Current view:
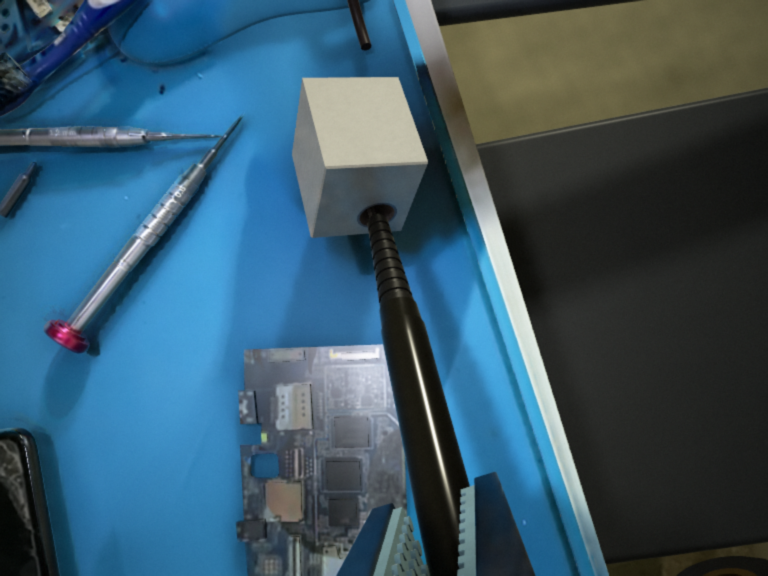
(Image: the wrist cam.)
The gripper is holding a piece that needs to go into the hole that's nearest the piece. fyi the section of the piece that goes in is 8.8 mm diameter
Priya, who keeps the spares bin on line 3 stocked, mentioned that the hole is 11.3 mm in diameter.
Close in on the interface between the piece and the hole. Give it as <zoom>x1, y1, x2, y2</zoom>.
<zoom>300, 170, 450, 320</zoom>
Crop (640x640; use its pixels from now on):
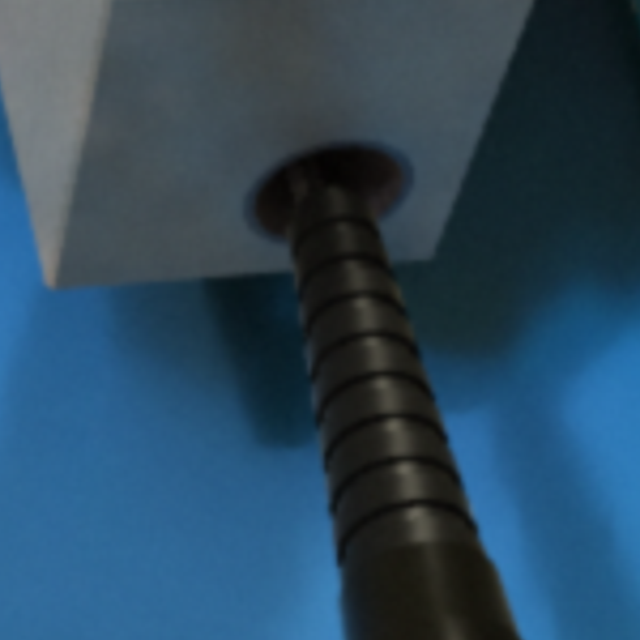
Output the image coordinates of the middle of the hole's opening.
[329, 194]
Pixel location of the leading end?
[328, 211]
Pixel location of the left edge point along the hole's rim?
[254, 216]
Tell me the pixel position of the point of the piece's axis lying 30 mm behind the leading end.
[402, 524]
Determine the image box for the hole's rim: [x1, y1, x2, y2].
[253, 146, 403, 240]
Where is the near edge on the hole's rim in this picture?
[316, 151]
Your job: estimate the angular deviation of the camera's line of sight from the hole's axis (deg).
56.2°
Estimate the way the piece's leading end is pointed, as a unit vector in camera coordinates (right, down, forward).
[-0.17, -0.75, 0.64]
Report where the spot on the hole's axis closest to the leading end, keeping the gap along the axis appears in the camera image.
[338, 228]
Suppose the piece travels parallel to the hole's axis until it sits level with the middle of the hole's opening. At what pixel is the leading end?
[318, 176]
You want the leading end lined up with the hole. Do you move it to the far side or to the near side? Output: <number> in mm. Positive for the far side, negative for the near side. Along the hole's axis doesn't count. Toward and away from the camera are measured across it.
2.6
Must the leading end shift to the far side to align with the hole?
Yes
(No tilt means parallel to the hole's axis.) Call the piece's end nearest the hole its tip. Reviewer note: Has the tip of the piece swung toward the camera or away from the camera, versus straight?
The tip has swung 12.5° away from the camera.
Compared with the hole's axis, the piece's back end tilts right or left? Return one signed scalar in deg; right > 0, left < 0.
-2.0
